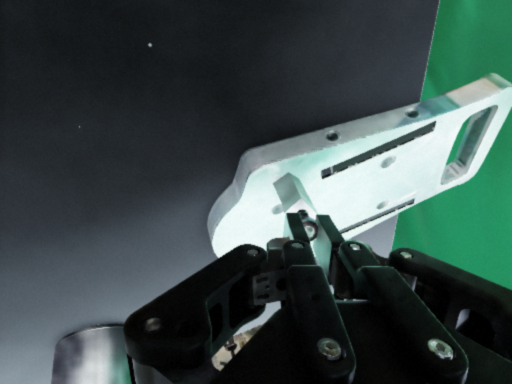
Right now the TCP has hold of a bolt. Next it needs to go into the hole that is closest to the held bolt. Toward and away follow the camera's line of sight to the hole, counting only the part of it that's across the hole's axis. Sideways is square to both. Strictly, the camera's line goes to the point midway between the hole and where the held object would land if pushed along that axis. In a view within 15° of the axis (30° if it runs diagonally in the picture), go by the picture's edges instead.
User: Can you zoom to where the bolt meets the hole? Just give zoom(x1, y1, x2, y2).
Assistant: zoom(250, 150, 350, 250)
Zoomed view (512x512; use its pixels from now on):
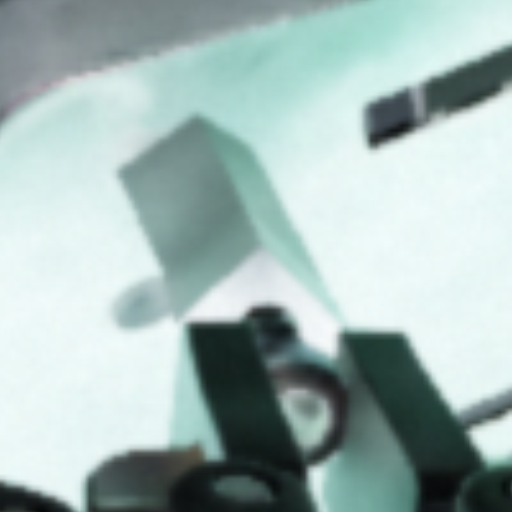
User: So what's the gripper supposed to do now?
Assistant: Shift the bolt 5 mm further from the camera. Then slide it straight in.
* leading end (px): (269, 343)
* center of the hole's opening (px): (268, 334)
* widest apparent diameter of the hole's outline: 66 px
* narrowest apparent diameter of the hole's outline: 61 px
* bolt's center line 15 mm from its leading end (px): (287, 388)
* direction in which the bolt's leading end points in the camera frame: [0.02, -0.25, 0.97]
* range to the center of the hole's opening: 20.1 cm
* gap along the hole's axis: 15 mm
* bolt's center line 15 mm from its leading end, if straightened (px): (288, 390)
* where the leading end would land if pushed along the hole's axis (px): (253, 303)
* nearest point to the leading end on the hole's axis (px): (285, 376)
